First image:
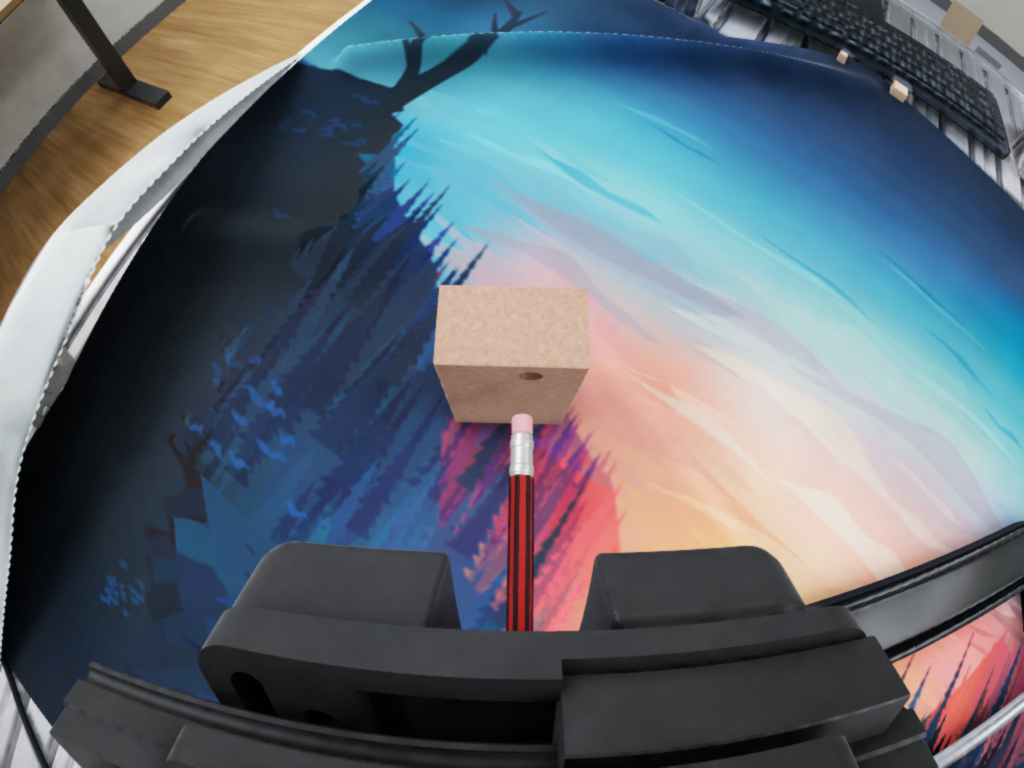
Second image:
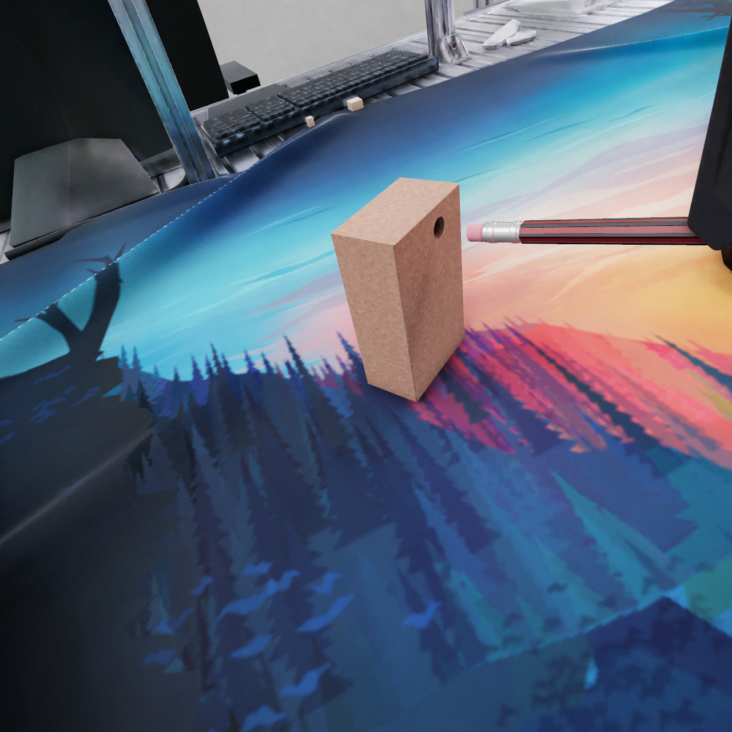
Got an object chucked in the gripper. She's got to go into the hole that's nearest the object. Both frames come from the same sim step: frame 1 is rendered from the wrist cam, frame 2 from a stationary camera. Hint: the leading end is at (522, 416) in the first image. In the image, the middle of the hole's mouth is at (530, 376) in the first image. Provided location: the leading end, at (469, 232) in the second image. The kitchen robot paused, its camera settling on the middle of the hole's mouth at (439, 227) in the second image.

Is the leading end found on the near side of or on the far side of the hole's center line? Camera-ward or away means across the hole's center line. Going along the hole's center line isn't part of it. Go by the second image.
Near side
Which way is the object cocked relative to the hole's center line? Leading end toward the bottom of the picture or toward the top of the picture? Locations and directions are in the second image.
Down
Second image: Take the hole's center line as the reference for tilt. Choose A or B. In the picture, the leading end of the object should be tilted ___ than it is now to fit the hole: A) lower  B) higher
B
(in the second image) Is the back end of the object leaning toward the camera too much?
Yes
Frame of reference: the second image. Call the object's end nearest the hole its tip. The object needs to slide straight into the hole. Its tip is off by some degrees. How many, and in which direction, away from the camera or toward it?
4.9 degrees, away from the camera.
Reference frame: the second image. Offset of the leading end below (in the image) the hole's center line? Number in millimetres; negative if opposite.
0.0
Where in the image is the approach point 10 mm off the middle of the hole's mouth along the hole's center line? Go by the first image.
(529, 403)
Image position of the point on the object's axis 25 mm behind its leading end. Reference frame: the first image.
(521, 486)
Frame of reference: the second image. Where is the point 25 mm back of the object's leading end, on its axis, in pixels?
(531, 232)
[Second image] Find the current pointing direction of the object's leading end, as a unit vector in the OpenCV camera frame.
[-0.77, -0.17, 0.61]
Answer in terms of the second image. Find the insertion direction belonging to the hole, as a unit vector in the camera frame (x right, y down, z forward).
[-0.81, -0.29, 0.51]
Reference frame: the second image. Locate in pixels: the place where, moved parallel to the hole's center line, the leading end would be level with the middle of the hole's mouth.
(435, 227)
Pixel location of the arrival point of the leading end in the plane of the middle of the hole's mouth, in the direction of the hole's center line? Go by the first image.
(522, 374)
